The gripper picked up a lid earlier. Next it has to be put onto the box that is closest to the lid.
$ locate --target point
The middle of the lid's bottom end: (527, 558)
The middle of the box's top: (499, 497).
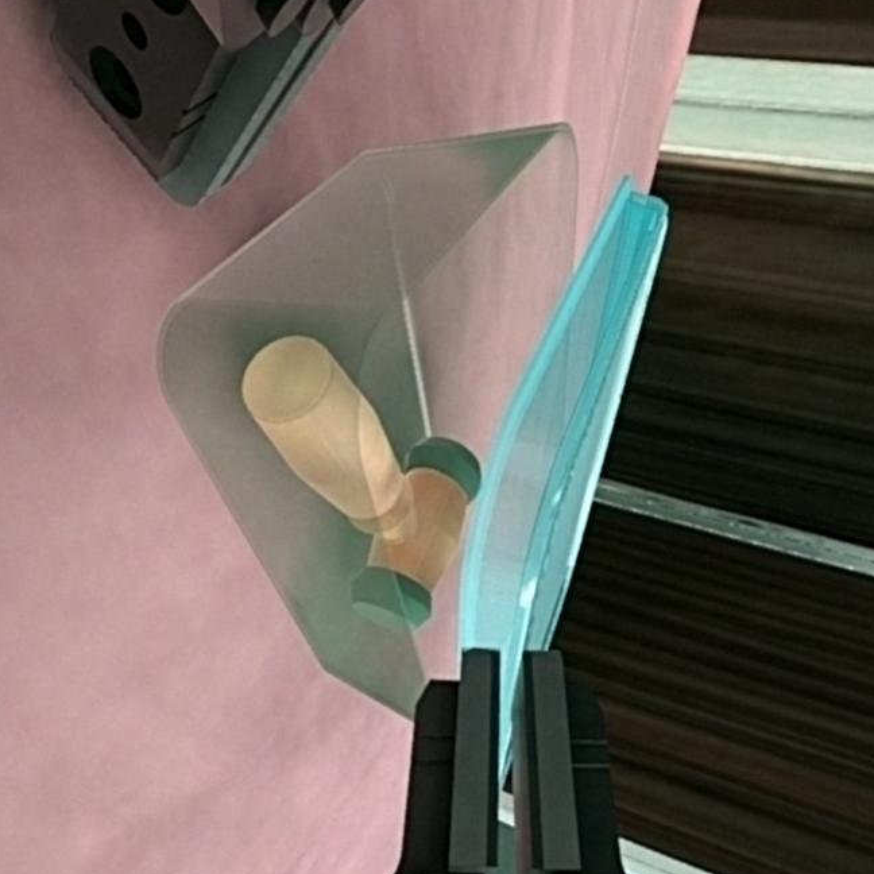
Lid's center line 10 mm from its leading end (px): (562, 568)
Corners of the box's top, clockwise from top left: (581, 94), (555, 537), (446, 758), (322, 370)
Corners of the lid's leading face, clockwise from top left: (638, 146), (545, 576), (454, 828), (462, 494)
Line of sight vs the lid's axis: 84.1°
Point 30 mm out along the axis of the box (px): (605, 524)
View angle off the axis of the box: 71.7°
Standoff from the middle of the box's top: 12.3 mm
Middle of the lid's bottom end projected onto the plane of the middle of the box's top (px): (486, 547)
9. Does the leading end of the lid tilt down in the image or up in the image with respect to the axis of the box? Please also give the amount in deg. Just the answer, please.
Up, 0.5°
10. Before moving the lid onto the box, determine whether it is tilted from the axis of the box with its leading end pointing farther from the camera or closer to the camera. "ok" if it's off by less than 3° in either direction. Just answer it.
Closer
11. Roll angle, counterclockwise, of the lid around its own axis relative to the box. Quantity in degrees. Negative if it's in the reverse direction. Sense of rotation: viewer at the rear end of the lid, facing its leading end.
-2.1
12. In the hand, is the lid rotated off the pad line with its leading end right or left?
Left
